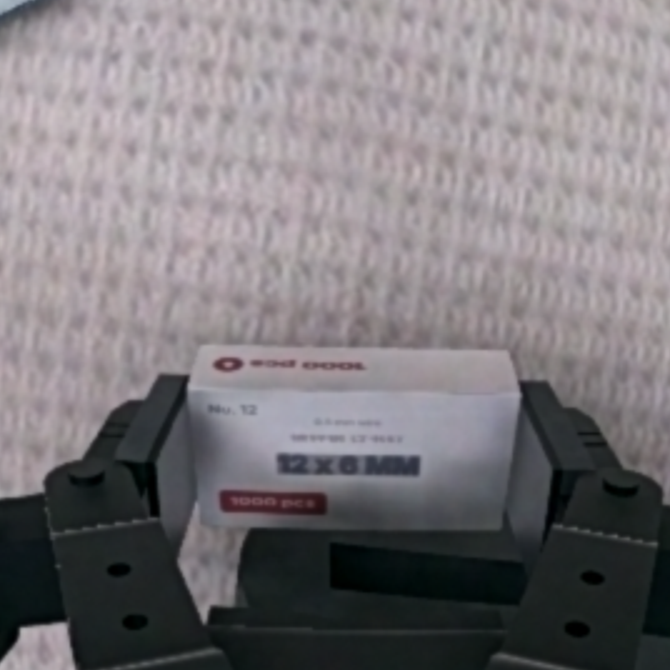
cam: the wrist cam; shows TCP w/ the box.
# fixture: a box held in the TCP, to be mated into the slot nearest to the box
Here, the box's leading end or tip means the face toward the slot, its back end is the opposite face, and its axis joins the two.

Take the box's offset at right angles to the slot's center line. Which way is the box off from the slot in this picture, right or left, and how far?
Left, 26.1 mm

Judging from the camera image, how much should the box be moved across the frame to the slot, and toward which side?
26.1 mm toward the right

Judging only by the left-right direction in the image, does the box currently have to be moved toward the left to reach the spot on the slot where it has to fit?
No

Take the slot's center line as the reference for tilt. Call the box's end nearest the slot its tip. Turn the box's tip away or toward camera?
toward

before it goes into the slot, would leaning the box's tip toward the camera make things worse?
no

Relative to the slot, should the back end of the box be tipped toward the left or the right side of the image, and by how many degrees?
Toward the right side, 5.9 degrees

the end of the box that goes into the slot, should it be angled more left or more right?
left

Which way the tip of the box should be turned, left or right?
It should be turned to the left.
